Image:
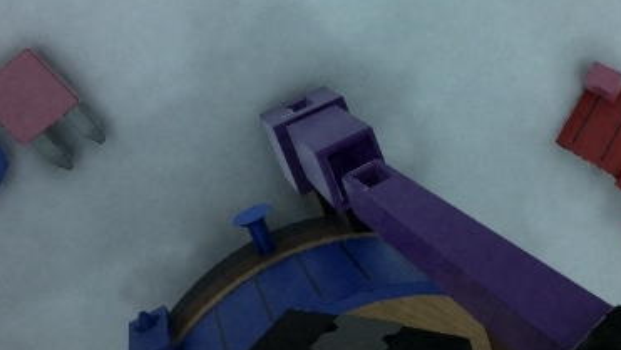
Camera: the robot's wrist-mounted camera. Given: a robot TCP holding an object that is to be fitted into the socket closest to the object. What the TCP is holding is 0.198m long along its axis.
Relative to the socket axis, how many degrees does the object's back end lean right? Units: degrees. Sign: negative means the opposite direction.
5.0

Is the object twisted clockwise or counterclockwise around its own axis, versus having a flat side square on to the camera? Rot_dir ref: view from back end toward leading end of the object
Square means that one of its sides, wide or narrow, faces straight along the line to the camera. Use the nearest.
Clockwise

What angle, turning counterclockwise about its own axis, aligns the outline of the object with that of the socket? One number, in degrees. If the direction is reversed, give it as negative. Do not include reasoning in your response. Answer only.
0.4

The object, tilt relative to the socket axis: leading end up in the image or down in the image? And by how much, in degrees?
2.1° up

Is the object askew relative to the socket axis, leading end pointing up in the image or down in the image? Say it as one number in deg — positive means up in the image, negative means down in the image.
2.1
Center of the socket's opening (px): [355, 169]
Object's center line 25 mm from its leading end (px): [388, 202]
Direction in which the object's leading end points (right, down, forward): [-0.44, -0.13, 0.89]
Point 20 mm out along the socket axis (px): [371, 182]
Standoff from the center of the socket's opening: 10.9 mm
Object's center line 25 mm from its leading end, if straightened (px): [382, 200]
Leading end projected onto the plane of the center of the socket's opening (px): [352, 174]
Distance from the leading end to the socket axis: 2.4 mm
